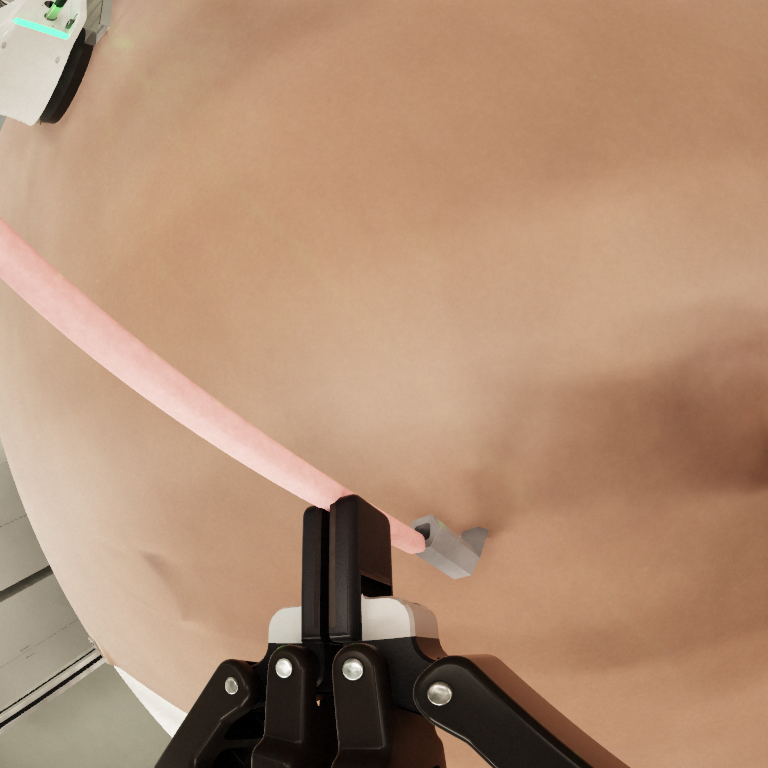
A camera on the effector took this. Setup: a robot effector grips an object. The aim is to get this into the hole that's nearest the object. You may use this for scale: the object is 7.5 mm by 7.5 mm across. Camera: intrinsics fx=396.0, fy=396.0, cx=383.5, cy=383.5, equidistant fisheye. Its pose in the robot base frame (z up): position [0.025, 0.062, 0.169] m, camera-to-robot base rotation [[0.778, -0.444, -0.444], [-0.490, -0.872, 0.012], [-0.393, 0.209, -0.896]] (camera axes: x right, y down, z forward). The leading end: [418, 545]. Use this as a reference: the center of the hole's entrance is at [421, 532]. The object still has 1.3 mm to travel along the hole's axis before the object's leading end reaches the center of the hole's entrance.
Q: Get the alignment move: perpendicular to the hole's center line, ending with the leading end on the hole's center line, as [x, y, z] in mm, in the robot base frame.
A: [0.6, 3.2, -5.4]

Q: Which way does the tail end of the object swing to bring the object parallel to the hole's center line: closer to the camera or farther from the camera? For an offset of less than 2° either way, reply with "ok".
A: farther

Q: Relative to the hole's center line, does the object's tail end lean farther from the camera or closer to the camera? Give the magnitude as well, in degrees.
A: 19° closer

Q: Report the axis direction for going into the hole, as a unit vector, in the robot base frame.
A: [0.00, -0.86, -0.50]

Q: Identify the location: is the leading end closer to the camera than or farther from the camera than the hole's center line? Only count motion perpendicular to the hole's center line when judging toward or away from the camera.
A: closer

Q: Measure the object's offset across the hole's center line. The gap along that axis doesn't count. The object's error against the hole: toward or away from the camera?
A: Toward

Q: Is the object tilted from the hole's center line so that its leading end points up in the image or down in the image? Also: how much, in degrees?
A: 3° up

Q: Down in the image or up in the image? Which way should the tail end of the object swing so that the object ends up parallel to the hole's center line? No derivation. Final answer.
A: up

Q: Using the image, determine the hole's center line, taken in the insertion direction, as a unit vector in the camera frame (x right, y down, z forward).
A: [0.62, 0.65, 0.44]

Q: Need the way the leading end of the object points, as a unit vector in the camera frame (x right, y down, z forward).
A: [0.45, 0.54, 0.71]

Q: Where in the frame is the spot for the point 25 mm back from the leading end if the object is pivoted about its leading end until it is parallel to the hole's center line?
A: [377, 516]

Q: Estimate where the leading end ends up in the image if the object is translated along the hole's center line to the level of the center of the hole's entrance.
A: [420, 546]
